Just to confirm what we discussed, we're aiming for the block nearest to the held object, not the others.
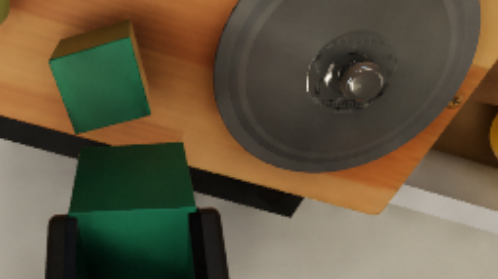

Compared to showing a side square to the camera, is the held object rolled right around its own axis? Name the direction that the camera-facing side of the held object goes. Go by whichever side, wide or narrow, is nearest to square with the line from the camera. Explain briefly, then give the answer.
Across its leading end, its midline runs from [86, 187] to [183, 182]
Square to the camera, that would run from [85, 185] to [183, 184]
So it's rolled about 3° left
Answer: No

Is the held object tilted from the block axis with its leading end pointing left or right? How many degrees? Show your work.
Leading end at [134, 185]
20 mm back along its center line: [134, 229]
If it were straight, that would be at [134, 226]
The difference has a component of 0.6 px right
At about 3.81 px/mm, that's 0.6 / 3.81 = 0.2 mm
Its tail end leans asin(0.2 / 20) = 1° that way, so its leading end points left
Answer: 1 degree left

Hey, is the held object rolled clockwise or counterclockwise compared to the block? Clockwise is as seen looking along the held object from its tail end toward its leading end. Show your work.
Across its leading end, its midline runs from [86, 187] to [183, 182]
Matched to the block, that would run from [88, 195] to [182, 174]
So it's rolled about 12° clockwise
Answer: Clockwise

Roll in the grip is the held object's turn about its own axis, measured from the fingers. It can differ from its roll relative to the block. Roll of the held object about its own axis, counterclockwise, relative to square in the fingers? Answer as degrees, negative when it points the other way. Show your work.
Across its leading end, its midline runs from [86, 187] to [183, 182]
Square in the fingers, that would run from [86, 188] to [183, 182]
So it's rolled about 0°
Answer: 0

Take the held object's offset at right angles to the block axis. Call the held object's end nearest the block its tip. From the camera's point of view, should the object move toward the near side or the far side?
Toward the near side.

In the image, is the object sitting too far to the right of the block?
Yes
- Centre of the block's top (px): [100, 89]
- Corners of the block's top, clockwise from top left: [46, 60], [130, 36], [152, 115], [75, 135]
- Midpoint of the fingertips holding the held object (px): [134, 226]
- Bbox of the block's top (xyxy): [46, 36, 152, 135]
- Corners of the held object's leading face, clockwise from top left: [80, 146], [183, 140], [183, 220], [91, 223]
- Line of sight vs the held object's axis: 36 degrees
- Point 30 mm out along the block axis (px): [94, 124]
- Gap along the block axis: 34.9 mm
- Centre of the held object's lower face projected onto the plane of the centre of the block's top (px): [134, 134]
